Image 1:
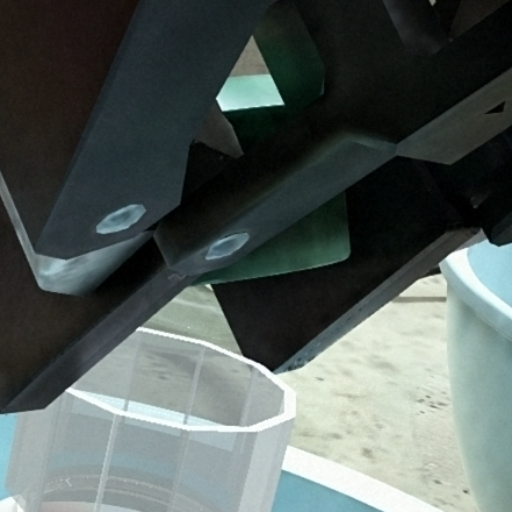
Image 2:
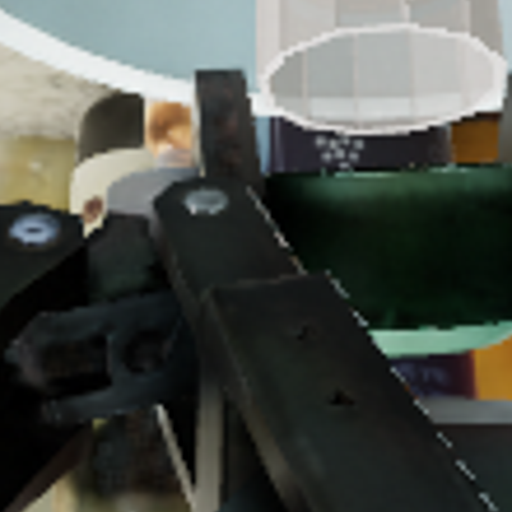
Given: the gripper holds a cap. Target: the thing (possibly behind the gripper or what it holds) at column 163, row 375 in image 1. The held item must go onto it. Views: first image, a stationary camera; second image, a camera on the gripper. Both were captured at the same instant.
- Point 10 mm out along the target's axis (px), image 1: (180, 299)
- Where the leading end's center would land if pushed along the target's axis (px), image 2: (379, 83)

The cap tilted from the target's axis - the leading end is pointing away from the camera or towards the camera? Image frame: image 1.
Towards

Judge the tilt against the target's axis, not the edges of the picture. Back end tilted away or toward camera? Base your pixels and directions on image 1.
away
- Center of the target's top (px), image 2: (380, 84)
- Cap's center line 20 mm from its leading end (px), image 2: (396, 315)

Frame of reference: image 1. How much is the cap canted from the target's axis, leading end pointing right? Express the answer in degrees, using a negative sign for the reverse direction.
19

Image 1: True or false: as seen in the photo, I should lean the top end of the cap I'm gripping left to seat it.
False
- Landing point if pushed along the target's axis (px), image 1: (165, 375)
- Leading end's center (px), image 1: (186, 281)
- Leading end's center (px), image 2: (384, 166)
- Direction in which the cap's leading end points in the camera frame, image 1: [0.13, 0.98, 0.15]
